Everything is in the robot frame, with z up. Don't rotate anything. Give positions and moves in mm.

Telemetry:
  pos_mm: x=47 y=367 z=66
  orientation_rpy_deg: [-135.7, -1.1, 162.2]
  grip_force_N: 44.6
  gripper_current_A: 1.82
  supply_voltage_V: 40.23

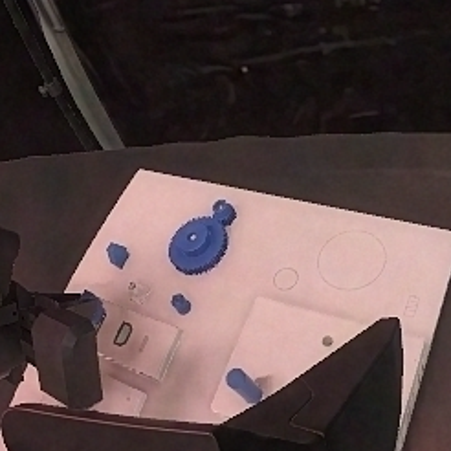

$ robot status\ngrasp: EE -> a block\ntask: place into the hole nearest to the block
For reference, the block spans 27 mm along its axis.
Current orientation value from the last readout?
[-135.7, -1.1, 162.2]
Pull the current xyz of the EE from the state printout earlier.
x=47 y=367 z=66
